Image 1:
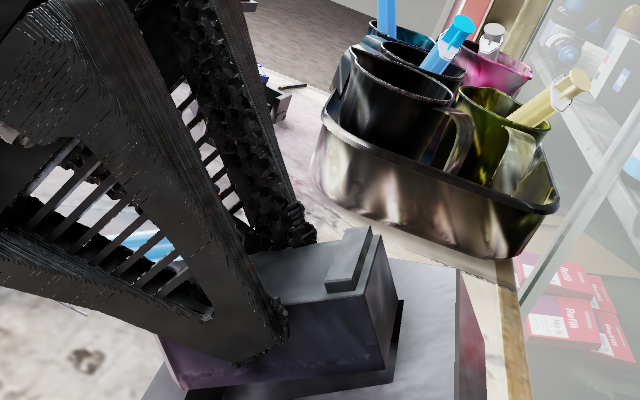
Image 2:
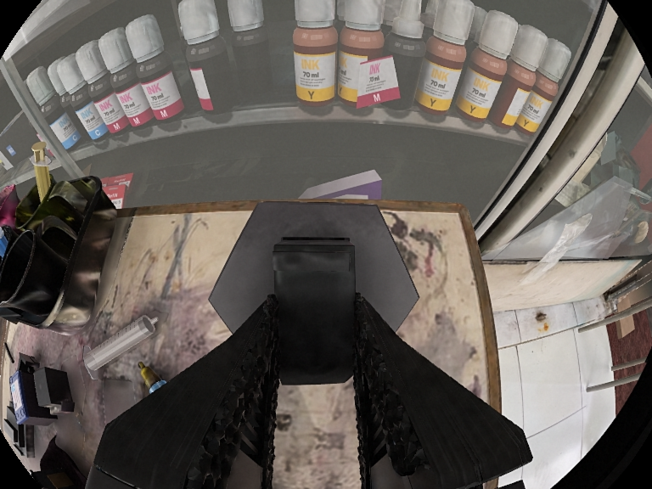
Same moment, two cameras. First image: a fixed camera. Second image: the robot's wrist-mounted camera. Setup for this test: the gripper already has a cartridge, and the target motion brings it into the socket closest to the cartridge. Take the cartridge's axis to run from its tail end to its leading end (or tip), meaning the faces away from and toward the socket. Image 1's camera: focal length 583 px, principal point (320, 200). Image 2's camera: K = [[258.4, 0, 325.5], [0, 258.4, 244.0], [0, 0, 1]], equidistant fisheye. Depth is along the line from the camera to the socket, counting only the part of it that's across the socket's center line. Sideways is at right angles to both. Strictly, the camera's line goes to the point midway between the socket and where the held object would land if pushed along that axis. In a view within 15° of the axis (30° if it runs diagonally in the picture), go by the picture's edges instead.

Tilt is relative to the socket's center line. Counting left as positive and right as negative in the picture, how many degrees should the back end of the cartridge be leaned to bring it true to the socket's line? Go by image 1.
7°

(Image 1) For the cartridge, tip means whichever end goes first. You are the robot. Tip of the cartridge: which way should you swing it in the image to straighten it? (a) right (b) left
a

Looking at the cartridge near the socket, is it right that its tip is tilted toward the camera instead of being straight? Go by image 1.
Yes

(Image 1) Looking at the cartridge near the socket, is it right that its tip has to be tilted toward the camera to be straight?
No
